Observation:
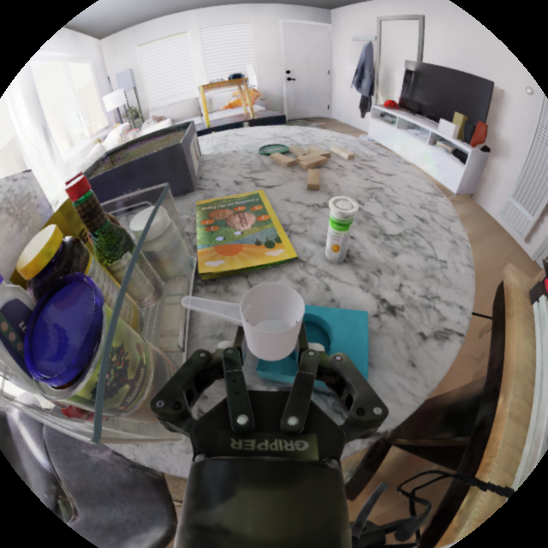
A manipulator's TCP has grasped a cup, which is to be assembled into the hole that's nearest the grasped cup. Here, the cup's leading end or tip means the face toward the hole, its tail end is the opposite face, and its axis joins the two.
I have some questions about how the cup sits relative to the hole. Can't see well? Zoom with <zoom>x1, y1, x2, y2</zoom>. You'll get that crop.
<zoom>190, 230, 370, 410</zoom>
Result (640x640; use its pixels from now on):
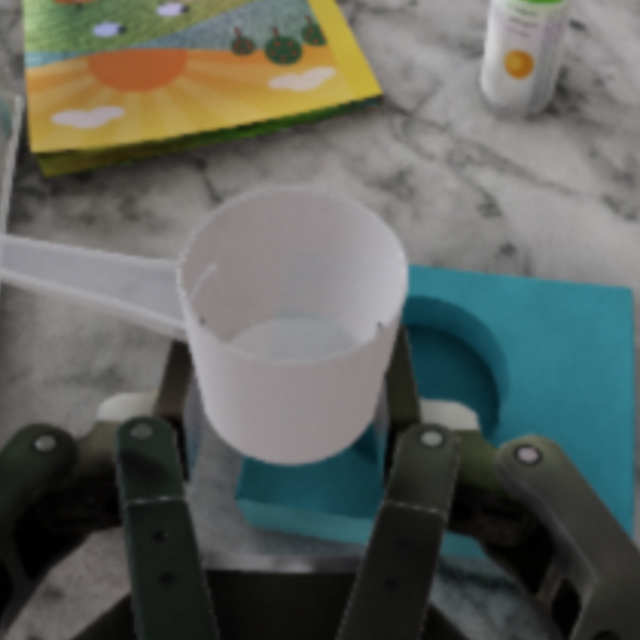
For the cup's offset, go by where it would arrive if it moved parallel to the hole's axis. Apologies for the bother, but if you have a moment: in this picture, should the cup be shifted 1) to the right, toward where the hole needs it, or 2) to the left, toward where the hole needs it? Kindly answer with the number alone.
1
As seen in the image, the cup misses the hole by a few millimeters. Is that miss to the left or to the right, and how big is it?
To the left, 31.4 mm
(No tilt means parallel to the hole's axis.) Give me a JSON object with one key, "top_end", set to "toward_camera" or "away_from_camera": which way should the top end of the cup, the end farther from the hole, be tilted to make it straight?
{"top_end": "toward_camera"}
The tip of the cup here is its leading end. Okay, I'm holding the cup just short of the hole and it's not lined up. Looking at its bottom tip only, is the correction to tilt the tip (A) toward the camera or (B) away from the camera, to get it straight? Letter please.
B
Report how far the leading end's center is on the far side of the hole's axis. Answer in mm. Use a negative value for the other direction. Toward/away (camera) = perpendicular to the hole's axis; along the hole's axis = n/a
-4.3
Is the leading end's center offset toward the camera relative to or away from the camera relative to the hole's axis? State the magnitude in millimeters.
Toward, 4.3 mm
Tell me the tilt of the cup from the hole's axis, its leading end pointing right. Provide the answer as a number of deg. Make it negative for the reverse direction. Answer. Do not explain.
-5
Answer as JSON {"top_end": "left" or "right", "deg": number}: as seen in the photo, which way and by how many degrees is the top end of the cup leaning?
{"top_end": "right", "deg": 5}
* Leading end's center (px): (290, 386)
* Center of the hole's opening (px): (415, 379)
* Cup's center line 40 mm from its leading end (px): (292, 290)
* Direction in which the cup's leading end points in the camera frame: [-0.02, 0.73, 0.69]
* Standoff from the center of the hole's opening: 6.5 mm
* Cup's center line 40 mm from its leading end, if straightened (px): (276, 312)
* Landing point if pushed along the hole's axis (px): (292, 396)
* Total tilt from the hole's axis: 9°
